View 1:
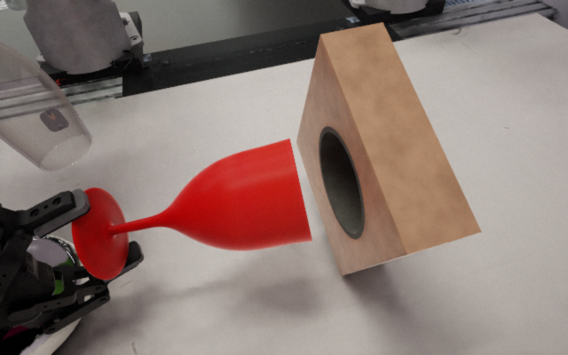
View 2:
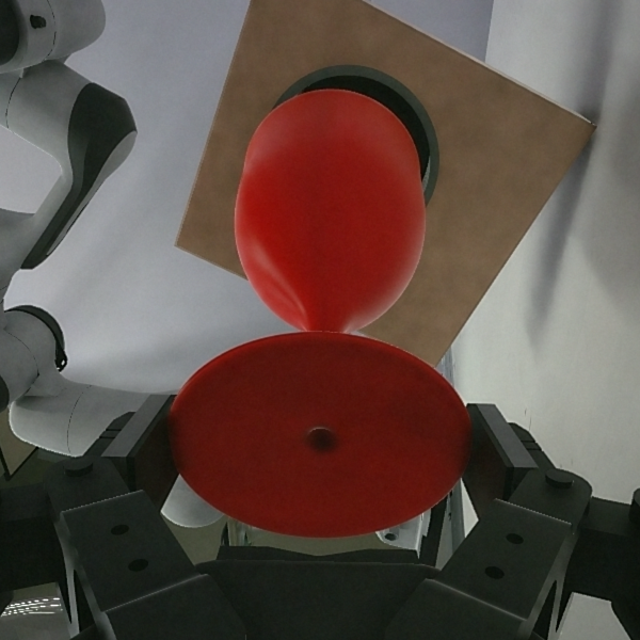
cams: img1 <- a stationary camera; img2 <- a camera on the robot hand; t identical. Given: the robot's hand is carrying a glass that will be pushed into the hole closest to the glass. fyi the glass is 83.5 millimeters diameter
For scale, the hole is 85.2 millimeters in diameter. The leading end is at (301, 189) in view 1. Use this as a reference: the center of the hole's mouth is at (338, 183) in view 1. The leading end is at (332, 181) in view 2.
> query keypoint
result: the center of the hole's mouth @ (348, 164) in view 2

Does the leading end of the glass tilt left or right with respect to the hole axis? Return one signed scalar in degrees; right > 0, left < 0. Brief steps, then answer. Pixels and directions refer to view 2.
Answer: Leading end at (332, 181)
50 mm back along its center line: (330, 230)
If it were straight, that would be at (314, 213)
The difference has a component of 14.7 px right
At about 2.44 px/mm, that's 14.7 / 2.44 = 6.0 mm
Its back end leans asin(6.0 / 50) = 7° that way, so its leading end points left
=> -7
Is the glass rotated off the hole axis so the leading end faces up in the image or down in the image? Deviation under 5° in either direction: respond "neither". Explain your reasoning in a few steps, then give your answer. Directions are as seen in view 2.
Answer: Leading end at (332, 181)
50 mm back along its center line: (330, 230)
If it were straight, that would be at (314, 213)
The difference has a component of 18.0 px down in the image
At about 2.39 px/mm, that's 18.0 / 2.39 = 7.5 mm
Its back end leans asin(7.5 / 50) = 9° that way, so its leading end points up in the image
=> up
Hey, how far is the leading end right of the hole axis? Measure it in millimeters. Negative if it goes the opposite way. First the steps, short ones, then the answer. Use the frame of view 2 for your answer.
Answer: Leading end at (332, 181), hole at (348, 164)
Gap along the axis ≈ 32.1 mm
Pushed straight in, it lands at (341, 165)
Its miss has a component of 7.0 px left
Scale that way ≈ 1.89 px/mm
Offset = 7.0 / 1.89 = 3.7 mm
=> -3.7
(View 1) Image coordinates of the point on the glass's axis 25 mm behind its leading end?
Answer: (270, 196)
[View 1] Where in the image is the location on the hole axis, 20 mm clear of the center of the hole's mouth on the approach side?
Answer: (315, 189)
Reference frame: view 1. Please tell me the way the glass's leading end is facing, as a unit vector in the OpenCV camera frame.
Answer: [0.98, -0.22, -0.04]
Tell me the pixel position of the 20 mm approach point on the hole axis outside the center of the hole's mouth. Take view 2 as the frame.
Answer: (343, 173)
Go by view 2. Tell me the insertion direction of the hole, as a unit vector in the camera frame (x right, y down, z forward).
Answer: [0.13, -0.50, 0.86]
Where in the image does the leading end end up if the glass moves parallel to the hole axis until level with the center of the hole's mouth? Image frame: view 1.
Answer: (338, 179)
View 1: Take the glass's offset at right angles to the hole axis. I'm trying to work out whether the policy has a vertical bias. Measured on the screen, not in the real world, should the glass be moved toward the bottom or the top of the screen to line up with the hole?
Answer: Bottom
